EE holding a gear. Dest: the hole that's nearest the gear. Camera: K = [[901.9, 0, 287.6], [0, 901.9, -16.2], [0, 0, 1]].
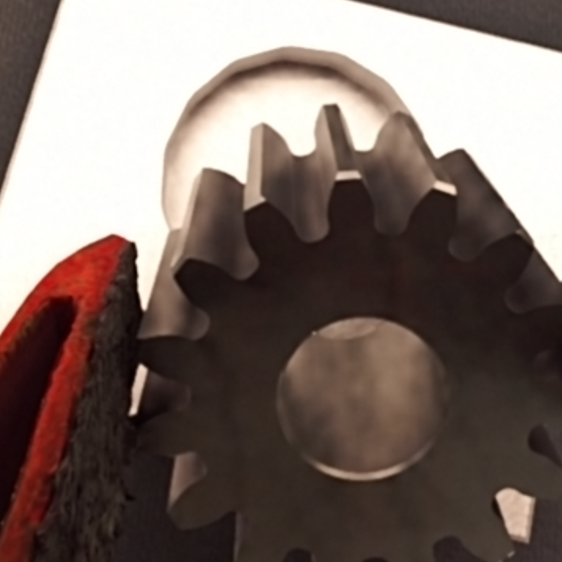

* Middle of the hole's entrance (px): [298, 180]
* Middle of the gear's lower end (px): [341, 276]
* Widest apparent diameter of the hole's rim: 281 px
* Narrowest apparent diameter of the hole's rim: 272 px
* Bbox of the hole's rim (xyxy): [161, 46, 434, 326]
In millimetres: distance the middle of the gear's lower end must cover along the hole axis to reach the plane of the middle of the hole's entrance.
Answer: Unclear when looking along the axis: roughly 28 to 44 mm. A side view would settle it.
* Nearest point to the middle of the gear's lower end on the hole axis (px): [325, 164]
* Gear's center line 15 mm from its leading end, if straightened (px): [360, 284]
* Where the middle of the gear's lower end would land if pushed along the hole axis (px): [309, 263]
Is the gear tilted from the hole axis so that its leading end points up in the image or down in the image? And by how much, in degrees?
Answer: 22° up
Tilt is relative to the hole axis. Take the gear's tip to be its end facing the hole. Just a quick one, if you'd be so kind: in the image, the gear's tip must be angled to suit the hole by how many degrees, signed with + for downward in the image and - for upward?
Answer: +22°
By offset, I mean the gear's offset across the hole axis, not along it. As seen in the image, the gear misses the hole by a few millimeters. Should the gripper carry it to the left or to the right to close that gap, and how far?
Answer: To the left, 1.7 mm
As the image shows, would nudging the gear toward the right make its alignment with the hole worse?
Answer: Yes
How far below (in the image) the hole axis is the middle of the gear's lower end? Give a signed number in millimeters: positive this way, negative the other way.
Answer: 13.0
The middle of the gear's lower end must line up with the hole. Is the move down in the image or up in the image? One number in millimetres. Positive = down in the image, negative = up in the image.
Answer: -13.0
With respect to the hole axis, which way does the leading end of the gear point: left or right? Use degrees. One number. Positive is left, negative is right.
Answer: -3
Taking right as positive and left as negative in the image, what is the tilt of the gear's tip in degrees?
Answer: 3°
